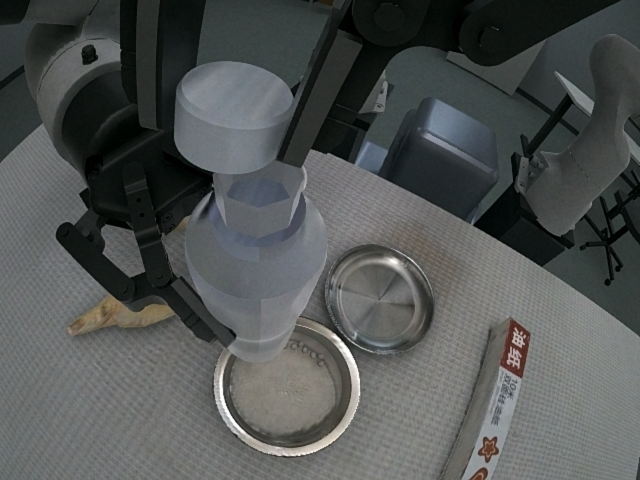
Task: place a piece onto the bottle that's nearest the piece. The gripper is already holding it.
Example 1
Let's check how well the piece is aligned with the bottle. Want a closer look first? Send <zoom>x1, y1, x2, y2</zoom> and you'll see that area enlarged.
<zoom>100, 30, 320, 250</zoom>
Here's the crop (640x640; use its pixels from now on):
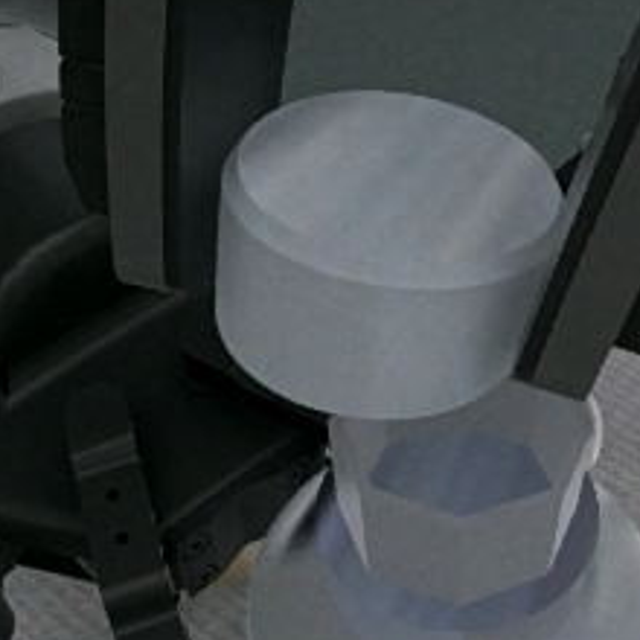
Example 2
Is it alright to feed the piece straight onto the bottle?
No. Tilt the piece's tail end 10° left, pivoting on its leading end. Move the piece 9 mm right and 11 mm to the near side. Then push it straight on.
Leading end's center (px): (372,305)
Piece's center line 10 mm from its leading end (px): (388,224)
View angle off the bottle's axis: 43°
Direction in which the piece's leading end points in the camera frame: [-0.35, 0.50, 0.79]
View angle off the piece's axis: 50°
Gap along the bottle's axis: 6 mm
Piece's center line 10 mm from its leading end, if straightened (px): (370,222)
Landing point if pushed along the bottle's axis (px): (373,347)
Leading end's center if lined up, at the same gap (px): (463,378)
